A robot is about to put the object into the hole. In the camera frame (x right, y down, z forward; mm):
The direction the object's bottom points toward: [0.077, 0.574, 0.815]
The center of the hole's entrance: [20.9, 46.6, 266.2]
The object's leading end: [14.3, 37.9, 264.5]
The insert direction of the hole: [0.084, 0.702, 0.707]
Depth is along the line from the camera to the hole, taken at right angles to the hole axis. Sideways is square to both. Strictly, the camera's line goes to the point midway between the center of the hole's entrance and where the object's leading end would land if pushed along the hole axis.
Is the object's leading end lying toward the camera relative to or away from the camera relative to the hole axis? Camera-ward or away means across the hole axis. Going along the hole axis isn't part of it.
away
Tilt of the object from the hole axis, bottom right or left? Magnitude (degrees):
0°
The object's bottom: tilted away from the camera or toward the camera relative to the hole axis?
away
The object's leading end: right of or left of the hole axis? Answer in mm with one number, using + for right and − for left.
-6.0
